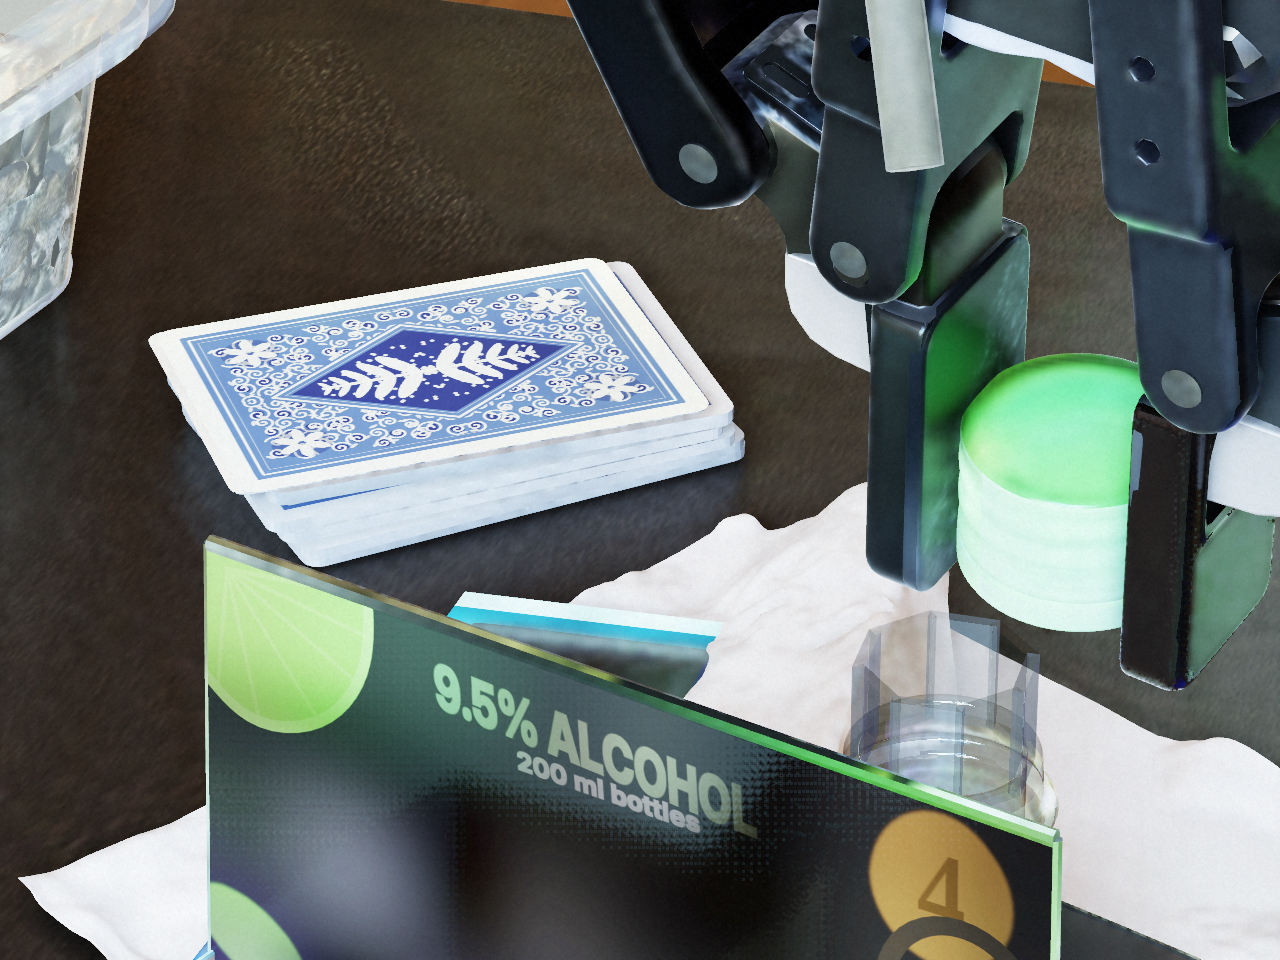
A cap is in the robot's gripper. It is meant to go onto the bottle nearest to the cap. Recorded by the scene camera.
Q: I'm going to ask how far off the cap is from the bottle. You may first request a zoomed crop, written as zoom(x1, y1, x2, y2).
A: zoom(580, 220, 1280, 920)
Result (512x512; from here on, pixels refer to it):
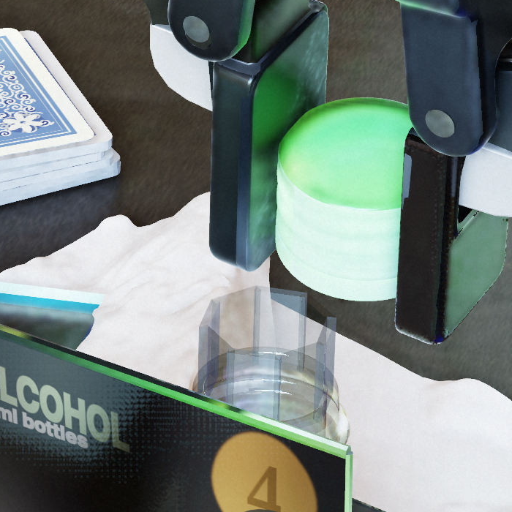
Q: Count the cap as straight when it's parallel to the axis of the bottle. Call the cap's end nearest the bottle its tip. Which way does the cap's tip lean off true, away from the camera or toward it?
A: Away
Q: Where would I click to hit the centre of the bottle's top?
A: (267, 322)
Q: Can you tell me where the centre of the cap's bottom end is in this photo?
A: (363, 243)
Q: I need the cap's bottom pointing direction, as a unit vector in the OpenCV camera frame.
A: [0.03, 0.76, 0.65]
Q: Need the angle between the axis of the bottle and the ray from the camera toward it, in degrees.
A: 57°
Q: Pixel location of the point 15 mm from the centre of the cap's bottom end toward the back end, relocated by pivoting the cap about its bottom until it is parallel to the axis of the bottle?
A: (367, 154)
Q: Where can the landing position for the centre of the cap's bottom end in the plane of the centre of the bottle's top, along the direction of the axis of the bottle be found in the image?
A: (359, 323)
